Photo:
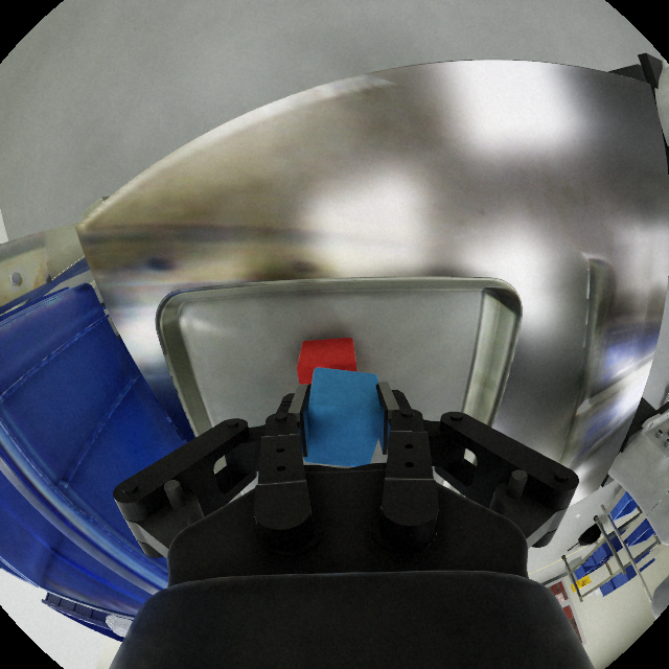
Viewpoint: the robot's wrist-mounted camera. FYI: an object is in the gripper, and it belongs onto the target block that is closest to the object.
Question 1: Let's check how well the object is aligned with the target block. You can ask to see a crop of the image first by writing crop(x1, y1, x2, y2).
crop(250, 280, 440, 470)
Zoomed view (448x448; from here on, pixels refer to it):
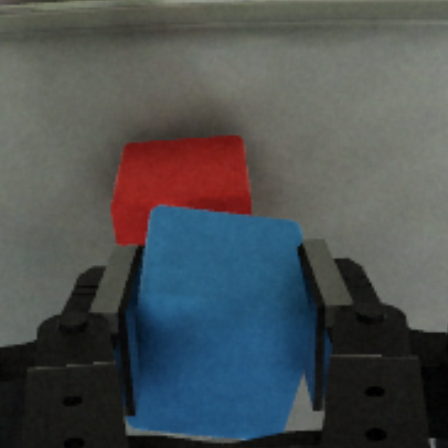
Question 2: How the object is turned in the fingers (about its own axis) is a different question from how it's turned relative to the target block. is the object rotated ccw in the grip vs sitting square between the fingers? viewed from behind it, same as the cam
no
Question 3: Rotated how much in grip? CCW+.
-10.1°
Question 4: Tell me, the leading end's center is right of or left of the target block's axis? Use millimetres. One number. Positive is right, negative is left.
7.3
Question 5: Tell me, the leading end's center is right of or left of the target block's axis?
Right
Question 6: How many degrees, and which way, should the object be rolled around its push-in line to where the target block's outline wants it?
12.4° counterclockwise.
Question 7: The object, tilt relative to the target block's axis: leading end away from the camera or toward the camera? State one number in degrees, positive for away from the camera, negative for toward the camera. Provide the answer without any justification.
1.3
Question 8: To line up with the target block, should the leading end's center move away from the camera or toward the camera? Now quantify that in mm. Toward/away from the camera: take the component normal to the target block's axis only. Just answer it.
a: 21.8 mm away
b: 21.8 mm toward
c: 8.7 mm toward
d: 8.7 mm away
d
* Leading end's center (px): (215, 276)
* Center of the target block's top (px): (186, 265)
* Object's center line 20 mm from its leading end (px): (216, 331)
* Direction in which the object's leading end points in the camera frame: [0.01, -0.41, 0.91]
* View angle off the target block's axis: 36.9°
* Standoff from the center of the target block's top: 16.0 mm
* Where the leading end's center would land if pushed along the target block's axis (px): (214, 238)
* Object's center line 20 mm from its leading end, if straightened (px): (217, 332)
